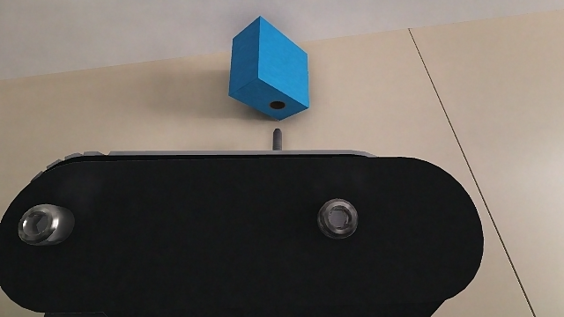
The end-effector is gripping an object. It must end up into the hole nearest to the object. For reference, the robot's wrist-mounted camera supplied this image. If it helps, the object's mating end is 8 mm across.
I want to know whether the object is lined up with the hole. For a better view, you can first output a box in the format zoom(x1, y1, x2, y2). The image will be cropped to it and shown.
zoom(230, 80, 330, 180)
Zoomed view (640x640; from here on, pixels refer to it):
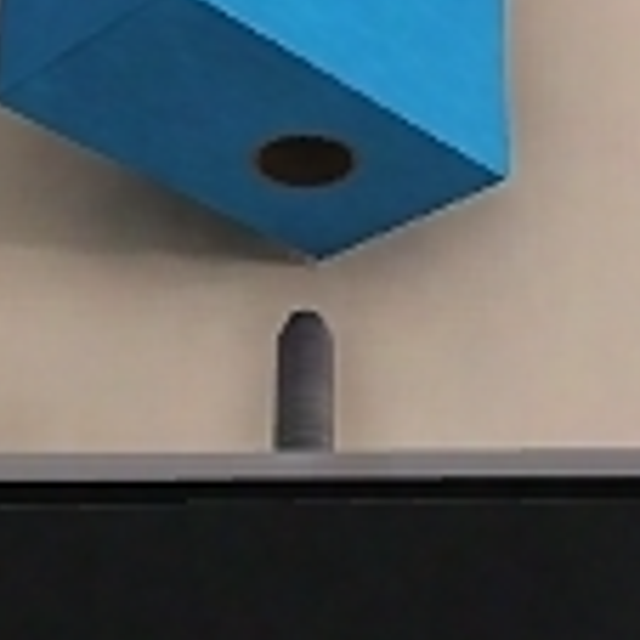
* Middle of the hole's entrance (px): [304, 161]
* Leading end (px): [305, 319]
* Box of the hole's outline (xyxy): [256, 136, 352, 186]
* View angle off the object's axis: 51°
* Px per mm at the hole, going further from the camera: 3.7
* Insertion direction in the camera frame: [0.00, -0.94, 0.33]
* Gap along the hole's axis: 22.9 mm
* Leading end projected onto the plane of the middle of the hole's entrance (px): [306, 172]

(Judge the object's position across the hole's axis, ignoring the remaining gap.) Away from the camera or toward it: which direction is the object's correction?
Toward the camera.

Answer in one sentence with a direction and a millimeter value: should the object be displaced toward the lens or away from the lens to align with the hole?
It should be displaced 2.8 mm toward the lens.

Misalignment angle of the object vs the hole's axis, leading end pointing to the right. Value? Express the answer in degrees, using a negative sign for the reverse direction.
0

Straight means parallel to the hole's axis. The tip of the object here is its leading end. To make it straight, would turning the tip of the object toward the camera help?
Yes

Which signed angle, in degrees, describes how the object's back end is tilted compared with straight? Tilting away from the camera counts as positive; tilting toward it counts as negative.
-13°
